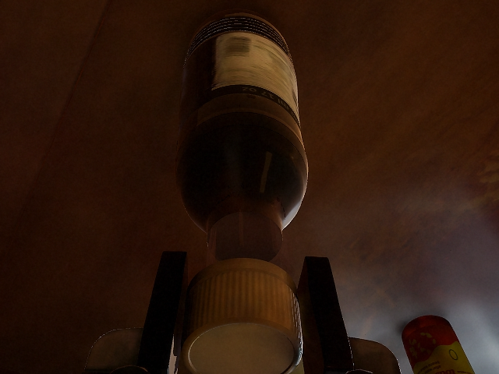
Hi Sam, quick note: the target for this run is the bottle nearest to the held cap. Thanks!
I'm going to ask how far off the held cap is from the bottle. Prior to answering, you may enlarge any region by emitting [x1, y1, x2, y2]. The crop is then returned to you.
[150, 154, 370, 374]
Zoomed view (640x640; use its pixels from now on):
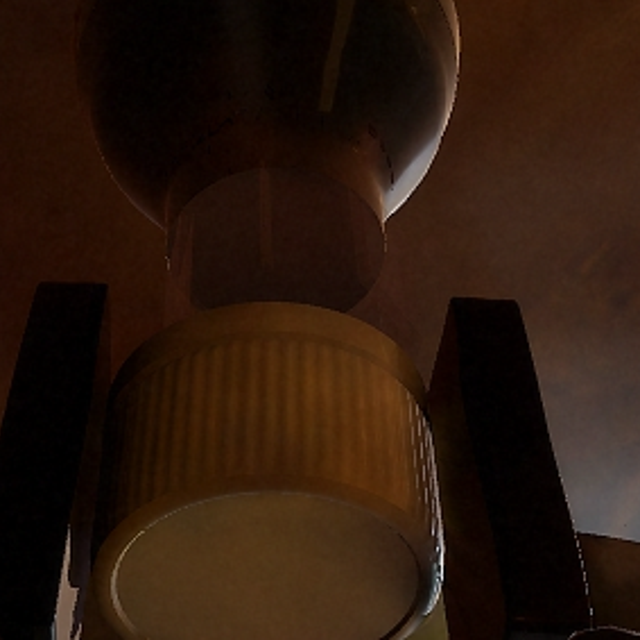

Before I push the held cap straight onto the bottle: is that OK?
No. Shift the held cap 2.6 mm to the right and 3.0 mm toward the viewer. Then slide it straight on.

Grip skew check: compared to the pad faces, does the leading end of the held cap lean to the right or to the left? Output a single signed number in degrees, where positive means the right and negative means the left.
0

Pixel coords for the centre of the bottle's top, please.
(289, 360)

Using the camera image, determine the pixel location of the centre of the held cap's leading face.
(267, 417)

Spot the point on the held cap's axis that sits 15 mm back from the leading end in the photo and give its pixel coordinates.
(268, 545)

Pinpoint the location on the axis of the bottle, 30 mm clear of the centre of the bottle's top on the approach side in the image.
(304, 624)

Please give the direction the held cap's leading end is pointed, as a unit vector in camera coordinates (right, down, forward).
[-0.02, -0.58, 0.81]

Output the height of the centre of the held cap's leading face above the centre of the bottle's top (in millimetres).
4.8

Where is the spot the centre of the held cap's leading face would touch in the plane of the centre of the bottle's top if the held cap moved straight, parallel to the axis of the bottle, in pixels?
(266, 382)
